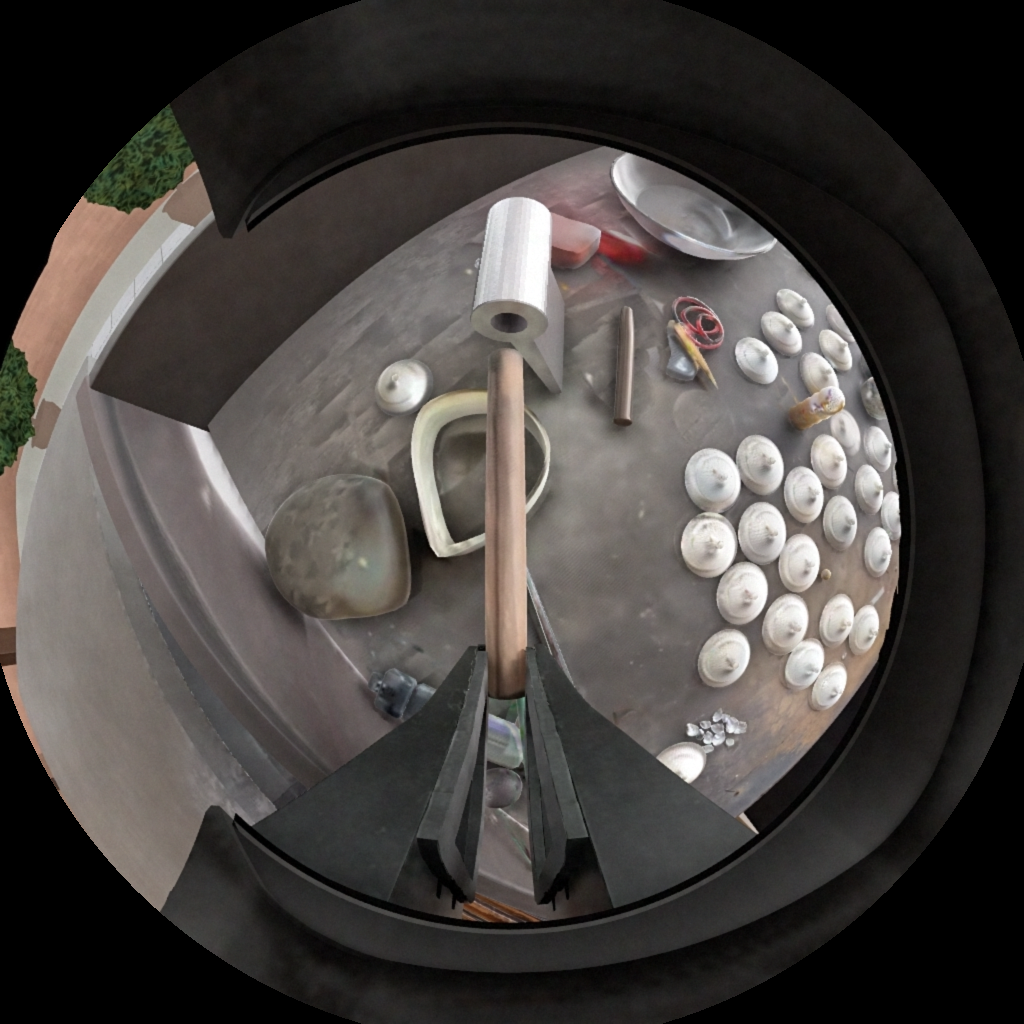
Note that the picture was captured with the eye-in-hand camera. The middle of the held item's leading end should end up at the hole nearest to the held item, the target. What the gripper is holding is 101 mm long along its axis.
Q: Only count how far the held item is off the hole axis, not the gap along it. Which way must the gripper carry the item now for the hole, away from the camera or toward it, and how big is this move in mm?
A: Toward the camera, 5.7 mm.
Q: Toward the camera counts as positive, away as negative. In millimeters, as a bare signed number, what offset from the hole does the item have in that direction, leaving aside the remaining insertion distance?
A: -5.7
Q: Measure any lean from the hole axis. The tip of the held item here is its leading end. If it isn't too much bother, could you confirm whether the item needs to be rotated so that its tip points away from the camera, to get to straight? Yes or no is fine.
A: No
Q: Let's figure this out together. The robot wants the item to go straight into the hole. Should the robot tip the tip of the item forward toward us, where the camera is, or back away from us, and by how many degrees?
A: Forward toward us, 8 degrees.
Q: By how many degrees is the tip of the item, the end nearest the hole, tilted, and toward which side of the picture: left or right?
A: 4° to the left
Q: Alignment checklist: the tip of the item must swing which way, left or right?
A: right
